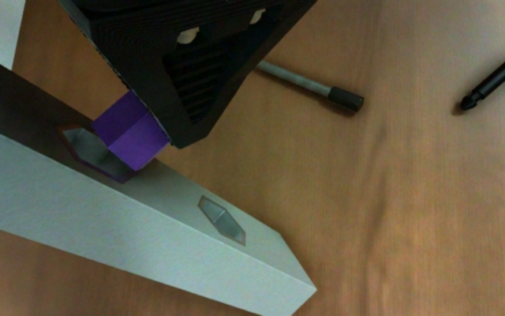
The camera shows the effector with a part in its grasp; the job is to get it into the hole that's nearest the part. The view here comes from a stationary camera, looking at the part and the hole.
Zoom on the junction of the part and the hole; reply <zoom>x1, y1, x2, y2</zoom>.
<zoom>20, 80, 170, 230</zoom>
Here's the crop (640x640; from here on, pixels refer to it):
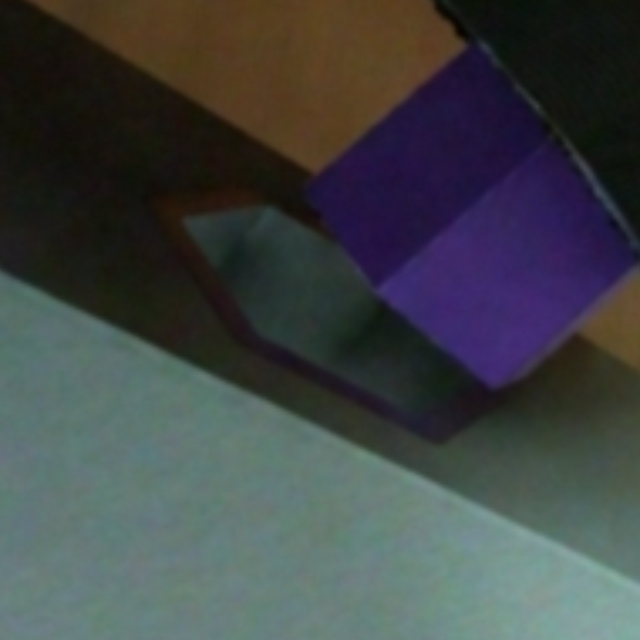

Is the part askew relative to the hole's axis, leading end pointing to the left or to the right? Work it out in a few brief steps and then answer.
Leading end at [417, 290]
10 mm back along its center line: [496, 221]
If it were straight, that would be at [483, 214]
The difference has a component of 15.3 px to the right
At about 10.88 px/mm, that's 15.3 / 10.88 = 1.4 mm
Its back end leans asin(1.4 / 10) = 8° that way, so its leading end points to the left
=> left

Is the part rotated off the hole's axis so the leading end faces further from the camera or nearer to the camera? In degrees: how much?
nearer, 9°

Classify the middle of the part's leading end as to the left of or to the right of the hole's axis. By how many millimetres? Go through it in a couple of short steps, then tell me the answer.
Leading end at [417, 290], hole at [339, 306]
Gap along the axis ≈ 4.0 mm
Pushed straight in, it lands at [391, 320]
Its miss has a component of 48.5 px to the right
Scale that way ≈ 11.17 px/mm
Offset = 48.5 / 11.17 = 4.3 mm
=> right, 4.3 mm

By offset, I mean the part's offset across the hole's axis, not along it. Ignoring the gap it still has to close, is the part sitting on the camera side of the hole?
No

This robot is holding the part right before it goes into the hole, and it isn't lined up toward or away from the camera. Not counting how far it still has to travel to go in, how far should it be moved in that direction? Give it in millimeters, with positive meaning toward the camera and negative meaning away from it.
+4.6 mm
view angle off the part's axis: 79°
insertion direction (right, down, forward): [-0.68, 0.73, 0.12]
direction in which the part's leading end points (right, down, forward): [-0.74, 0.67, -0.08]
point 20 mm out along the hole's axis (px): [476, 147]
